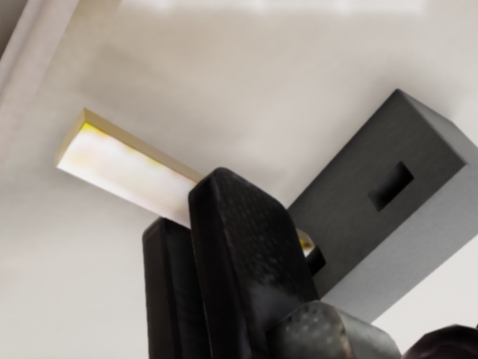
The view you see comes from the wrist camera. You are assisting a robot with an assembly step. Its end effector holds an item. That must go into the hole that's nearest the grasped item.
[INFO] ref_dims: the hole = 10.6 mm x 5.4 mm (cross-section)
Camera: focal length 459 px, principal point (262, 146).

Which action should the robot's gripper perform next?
Swing the item's rear end 9° down in the image and 4° away from the camera, pivoting on its leading end. Twist it 8° clockwise, as seen from its rear end. Move the item 2.2 mm down in the image and 1.1 mm away from the camera. Then slide it straight in.
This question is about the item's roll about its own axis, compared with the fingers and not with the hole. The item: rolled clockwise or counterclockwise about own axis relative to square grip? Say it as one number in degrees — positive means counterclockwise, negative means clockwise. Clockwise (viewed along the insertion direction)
11
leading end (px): (298, 255)
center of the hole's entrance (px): (307, 267)
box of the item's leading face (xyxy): [281, 235, 317, 276]
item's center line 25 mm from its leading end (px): (218, 215)
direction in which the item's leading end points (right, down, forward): [0.67, 0.45, 0.58]
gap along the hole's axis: 4.5 mm
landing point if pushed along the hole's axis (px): (312, 258)
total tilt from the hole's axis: 10°
